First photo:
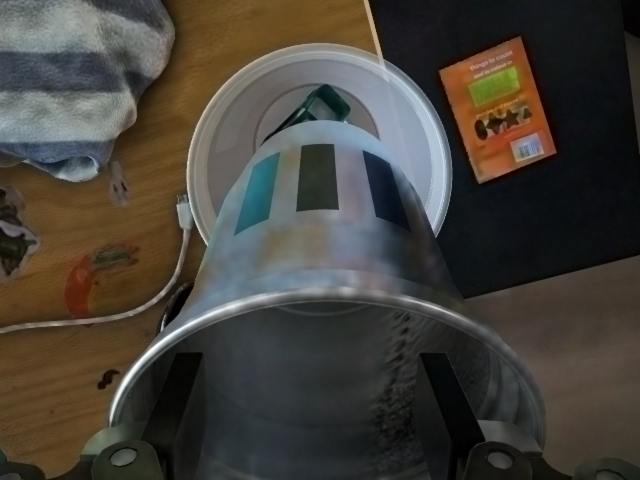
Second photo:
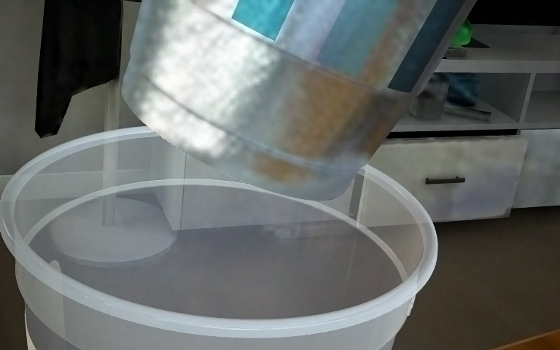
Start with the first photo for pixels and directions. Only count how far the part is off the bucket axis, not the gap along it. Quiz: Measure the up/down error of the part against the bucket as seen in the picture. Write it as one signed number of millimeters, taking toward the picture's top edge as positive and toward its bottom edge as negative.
-1 mm
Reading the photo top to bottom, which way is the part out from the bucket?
Toward the bottom
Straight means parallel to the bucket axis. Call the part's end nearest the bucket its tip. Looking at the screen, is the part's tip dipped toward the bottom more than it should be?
No
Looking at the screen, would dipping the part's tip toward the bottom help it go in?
Yes
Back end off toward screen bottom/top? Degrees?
Toward screen bottom, 18.4°
